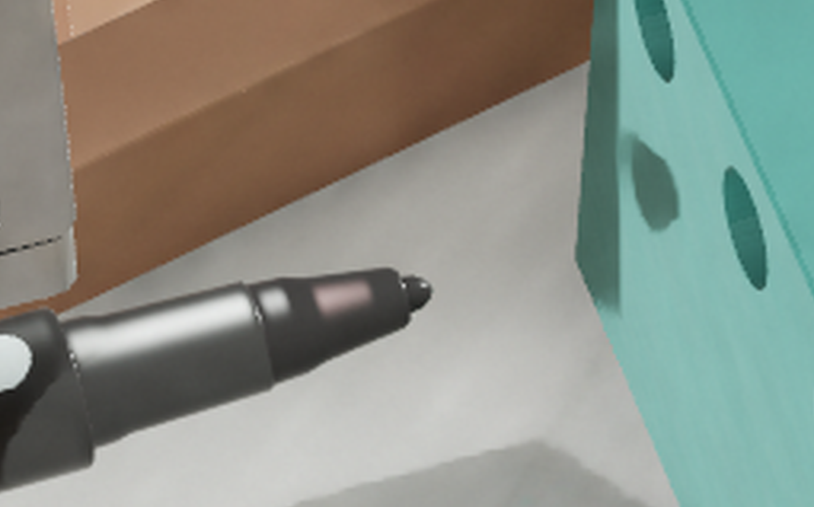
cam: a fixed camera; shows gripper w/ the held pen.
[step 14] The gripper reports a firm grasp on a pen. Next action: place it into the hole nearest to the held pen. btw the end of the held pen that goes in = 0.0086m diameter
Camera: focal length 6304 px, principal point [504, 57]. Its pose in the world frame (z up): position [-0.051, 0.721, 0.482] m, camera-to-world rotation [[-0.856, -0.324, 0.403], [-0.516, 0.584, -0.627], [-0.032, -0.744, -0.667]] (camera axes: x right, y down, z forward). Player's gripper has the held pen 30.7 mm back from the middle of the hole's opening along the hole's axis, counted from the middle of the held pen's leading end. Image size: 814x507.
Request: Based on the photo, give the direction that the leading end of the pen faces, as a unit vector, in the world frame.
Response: [-0.65, -0.76, 0.03]

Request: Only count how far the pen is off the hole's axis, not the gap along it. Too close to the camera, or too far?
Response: Too far.

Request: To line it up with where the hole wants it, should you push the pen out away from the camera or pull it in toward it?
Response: Pull in

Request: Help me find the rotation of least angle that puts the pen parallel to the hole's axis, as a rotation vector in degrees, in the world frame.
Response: [1, -1, 1]

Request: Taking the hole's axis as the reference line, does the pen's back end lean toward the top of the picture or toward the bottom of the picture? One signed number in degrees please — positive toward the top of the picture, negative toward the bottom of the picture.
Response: -1

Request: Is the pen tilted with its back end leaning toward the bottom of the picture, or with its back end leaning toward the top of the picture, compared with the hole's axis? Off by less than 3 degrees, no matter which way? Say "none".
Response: none

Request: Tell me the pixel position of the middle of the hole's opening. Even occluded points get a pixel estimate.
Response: [745, 228]

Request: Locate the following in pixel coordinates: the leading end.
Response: [432, 287]

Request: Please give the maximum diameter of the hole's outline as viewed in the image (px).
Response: 129

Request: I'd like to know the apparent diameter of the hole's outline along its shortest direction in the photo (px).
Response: 32

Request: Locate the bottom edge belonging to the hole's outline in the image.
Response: [761, 290]

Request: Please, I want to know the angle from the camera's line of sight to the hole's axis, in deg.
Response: 76

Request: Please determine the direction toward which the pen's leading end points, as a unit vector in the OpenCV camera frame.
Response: [0.95, -0.25, 0.19]

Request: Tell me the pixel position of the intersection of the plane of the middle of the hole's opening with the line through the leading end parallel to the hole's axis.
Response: [735, 209]

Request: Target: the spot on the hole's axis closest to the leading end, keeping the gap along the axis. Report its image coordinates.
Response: [441, 307]

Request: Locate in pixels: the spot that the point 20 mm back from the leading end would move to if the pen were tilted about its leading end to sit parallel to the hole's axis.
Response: [231, 339]
